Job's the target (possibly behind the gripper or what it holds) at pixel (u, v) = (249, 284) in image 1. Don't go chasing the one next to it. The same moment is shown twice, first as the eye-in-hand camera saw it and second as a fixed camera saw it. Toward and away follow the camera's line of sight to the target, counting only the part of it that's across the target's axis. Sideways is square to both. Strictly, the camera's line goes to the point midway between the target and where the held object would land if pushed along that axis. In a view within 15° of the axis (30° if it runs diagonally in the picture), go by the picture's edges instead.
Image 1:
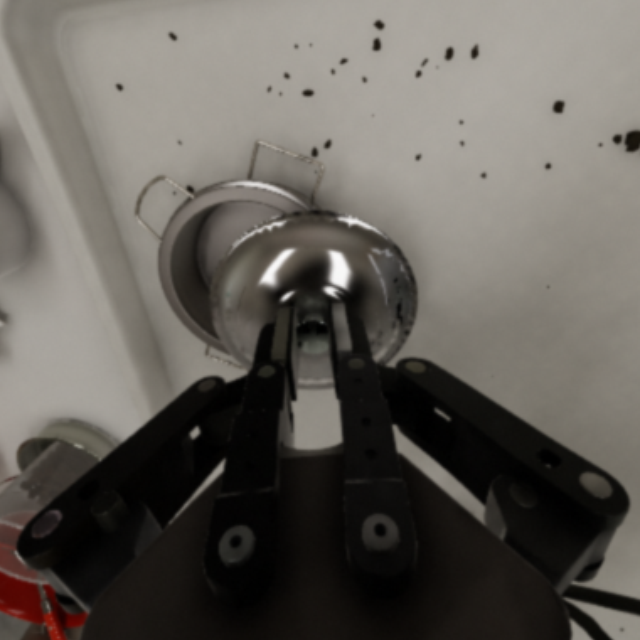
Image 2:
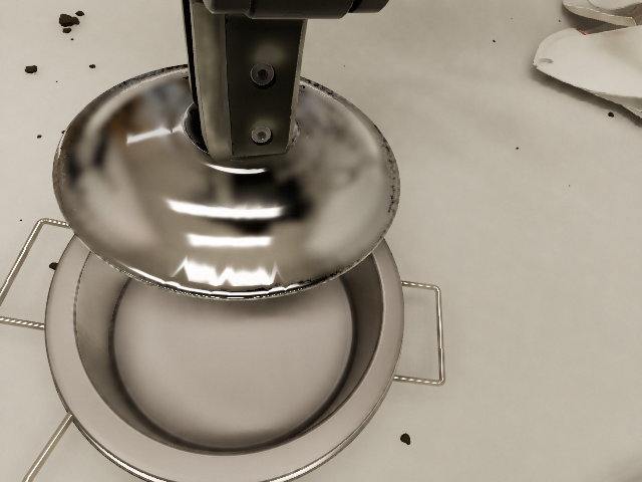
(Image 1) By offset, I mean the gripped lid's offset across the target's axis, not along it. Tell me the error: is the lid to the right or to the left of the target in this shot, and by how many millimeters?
To the right, 33.9 millimeters

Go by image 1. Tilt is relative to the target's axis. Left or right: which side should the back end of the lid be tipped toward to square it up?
Left

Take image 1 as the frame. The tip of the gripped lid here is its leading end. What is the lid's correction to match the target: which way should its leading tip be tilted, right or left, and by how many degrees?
Right, 7.6 degrees

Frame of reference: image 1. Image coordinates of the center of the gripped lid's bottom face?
(313, 311)

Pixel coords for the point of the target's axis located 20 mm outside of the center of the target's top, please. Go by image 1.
(237, 303)

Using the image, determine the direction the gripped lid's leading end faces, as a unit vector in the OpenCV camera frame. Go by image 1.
[0.00, -0.48, 0.88]

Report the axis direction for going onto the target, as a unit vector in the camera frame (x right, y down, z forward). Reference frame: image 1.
[0.14, -0.46, 0.88]

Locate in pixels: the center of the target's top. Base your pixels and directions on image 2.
(240, 286)

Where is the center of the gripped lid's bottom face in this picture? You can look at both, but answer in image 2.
(241, 155)

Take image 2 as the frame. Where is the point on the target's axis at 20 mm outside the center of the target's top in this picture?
(241, 254)

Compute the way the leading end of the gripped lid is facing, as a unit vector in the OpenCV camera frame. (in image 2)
[-0.17, 0.60, 0.78]

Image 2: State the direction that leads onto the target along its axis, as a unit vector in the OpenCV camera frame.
[-0.18, 0.48, 0.86]

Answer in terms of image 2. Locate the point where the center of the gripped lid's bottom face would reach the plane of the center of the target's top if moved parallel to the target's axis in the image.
(240, 185)

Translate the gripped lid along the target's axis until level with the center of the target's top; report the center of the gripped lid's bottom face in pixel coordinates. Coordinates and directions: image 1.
(317, 296)

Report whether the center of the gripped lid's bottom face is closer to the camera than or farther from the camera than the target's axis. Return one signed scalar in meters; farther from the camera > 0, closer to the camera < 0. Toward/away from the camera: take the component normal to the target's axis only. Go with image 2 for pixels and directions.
0.0353

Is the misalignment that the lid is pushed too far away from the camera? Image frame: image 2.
Yes
